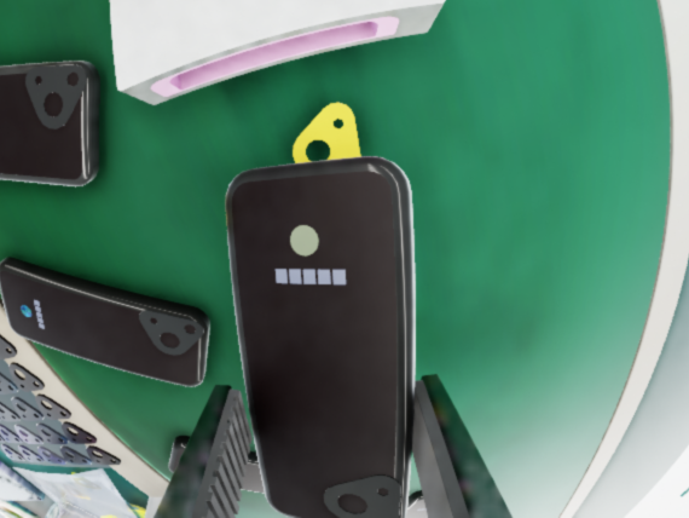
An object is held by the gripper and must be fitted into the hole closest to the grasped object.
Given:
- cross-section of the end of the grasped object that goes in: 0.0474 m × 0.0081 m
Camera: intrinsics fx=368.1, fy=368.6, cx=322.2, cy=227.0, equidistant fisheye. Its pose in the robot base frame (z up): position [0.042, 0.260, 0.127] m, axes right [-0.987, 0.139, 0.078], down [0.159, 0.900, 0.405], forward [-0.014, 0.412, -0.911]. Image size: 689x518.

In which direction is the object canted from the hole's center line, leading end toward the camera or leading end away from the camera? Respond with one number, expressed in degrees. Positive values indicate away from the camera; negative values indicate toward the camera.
1

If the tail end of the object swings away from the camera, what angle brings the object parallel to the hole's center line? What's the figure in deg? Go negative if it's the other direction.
1

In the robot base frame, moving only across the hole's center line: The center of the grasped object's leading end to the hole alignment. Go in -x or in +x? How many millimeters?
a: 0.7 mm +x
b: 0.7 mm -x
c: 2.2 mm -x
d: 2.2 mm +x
d

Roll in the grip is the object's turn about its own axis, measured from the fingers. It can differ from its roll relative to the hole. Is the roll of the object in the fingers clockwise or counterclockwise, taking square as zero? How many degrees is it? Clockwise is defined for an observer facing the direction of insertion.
Counterclockwise, 20°

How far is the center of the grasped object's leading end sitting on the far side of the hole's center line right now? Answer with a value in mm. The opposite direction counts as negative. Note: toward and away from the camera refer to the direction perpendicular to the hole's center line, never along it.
10.1

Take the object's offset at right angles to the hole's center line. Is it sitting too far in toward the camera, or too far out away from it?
Too far out away from it

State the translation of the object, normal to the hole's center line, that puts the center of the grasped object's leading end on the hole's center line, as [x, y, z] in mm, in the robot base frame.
[2.2, -3.2, 9.6]

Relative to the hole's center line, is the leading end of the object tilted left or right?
Right

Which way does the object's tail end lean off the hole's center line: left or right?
Left

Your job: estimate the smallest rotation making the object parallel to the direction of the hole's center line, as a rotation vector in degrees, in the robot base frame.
[-1, -3, 10]

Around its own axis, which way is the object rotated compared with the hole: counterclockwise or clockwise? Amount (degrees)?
Counterclockwise, 17°

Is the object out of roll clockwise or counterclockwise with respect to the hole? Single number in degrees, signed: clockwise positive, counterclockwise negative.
-17

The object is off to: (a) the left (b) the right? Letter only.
b

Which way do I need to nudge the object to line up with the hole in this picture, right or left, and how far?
Left, 2.2 mm

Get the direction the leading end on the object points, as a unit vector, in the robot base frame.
[-0.09, -0.93, -0.34]
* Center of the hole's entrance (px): [271, 52]
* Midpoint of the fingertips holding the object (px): [327, 408]
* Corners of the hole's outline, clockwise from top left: [164, 79], [379, 19], [375, 36], [181, 90]
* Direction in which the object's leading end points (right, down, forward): [-0.06, -1.00, -0.07]

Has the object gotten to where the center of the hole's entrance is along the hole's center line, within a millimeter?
No
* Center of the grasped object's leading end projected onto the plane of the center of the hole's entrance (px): [284, 65]
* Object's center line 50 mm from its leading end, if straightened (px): [355, 352]
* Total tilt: 10°
